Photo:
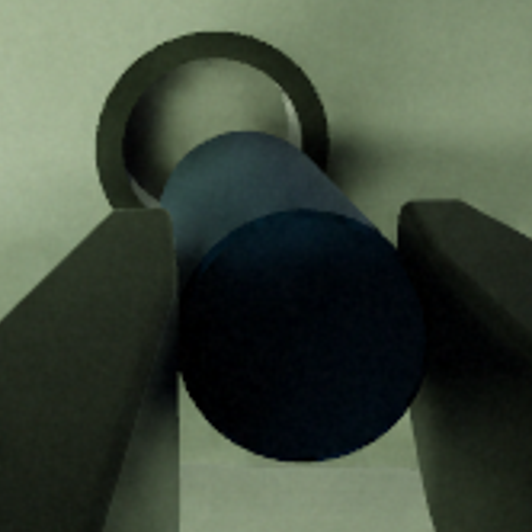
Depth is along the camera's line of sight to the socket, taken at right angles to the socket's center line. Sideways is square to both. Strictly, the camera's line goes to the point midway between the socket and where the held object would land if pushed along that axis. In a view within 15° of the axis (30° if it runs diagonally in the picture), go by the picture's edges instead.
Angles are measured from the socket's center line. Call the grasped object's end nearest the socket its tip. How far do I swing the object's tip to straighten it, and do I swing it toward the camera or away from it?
8°, toward the camera
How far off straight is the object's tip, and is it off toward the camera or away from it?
8°, away from the camera
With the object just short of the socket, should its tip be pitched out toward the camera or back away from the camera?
Out toward the camera
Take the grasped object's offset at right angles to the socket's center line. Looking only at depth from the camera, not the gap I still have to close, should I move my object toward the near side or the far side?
Toward the near side.
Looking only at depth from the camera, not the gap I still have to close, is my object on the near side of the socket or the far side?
It's on the far side.
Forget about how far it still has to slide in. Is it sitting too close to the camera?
No
